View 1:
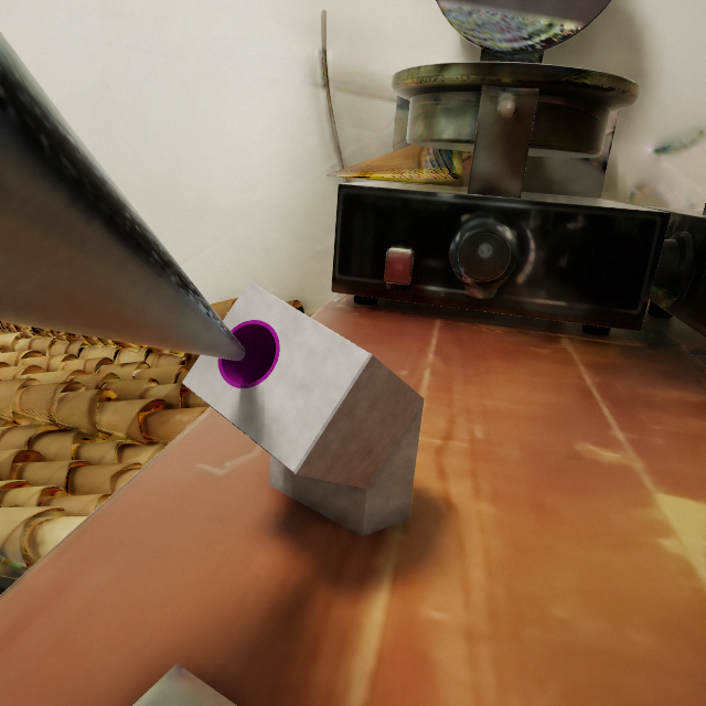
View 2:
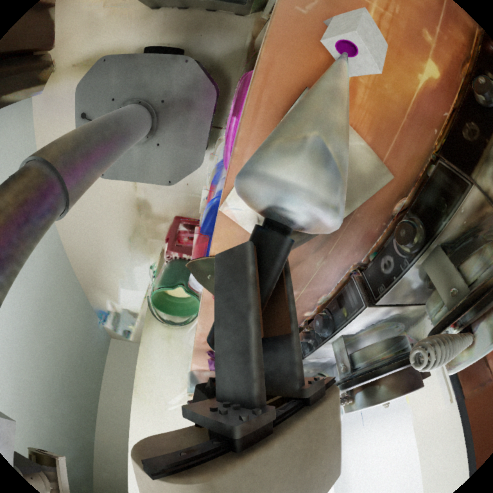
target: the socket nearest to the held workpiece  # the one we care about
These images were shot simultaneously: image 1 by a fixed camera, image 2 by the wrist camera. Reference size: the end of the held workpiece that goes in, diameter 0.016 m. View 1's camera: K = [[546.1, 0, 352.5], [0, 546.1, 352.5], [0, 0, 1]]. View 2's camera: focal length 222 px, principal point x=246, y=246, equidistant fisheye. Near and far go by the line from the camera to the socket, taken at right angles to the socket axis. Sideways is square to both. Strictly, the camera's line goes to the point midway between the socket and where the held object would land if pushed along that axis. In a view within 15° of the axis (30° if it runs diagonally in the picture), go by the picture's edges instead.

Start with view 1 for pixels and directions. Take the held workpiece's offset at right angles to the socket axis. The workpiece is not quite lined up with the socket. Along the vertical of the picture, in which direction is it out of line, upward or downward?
Downward
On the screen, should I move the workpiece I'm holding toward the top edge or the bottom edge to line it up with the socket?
top
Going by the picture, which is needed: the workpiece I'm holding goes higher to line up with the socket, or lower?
higher
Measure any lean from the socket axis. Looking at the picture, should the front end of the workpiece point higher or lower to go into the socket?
higher
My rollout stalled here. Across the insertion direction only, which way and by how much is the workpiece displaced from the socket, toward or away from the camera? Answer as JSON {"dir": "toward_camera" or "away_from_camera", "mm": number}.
{"dir": "toward_camera", "mm": 1.6}
